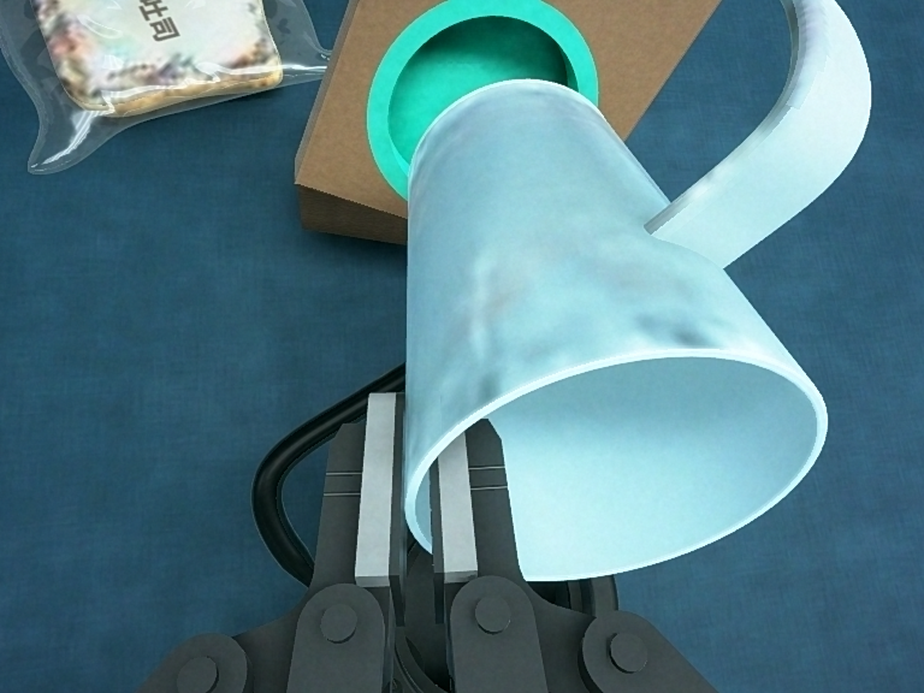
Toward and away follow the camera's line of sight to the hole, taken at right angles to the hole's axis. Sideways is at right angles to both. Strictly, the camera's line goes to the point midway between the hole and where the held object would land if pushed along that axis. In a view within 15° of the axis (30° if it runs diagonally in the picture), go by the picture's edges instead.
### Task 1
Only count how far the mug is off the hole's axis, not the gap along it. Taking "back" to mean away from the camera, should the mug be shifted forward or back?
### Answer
forward
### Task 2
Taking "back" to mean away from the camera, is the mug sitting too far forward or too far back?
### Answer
too far back
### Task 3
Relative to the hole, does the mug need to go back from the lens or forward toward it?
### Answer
Forward toward the lens, 3.7 mm.
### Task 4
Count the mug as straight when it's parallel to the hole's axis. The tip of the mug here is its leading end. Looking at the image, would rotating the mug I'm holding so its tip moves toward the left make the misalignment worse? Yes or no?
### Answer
No
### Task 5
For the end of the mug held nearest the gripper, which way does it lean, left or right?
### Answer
left
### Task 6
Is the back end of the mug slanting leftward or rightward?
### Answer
It slants leftward.
